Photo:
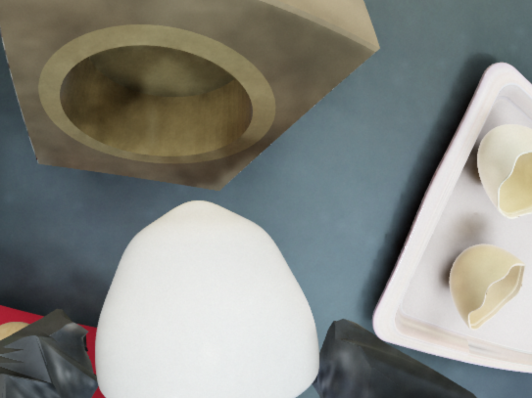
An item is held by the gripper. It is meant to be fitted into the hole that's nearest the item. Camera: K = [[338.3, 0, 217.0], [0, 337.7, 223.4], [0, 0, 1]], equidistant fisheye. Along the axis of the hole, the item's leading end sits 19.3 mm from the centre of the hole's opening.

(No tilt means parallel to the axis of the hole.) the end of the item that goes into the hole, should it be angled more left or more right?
right
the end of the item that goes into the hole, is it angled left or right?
left
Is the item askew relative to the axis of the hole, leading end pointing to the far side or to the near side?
Near side
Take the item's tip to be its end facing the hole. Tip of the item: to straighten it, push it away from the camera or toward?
Away
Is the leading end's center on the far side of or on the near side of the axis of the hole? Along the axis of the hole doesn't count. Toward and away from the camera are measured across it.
Near side
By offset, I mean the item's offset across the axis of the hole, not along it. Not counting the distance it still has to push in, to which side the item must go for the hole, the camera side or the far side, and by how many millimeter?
To the far side, 3 mm.
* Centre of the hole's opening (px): (154, 113)
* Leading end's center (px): (195, 201)
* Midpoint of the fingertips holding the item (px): (207, 338)
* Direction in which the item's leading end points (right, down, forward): [-0.07, -0.99, 0.10]
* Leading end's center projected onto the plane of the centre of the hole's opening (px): (202, 109)
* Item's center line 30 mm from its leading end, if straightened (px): (186, 375)
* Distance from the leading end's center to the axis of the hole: 10 mm
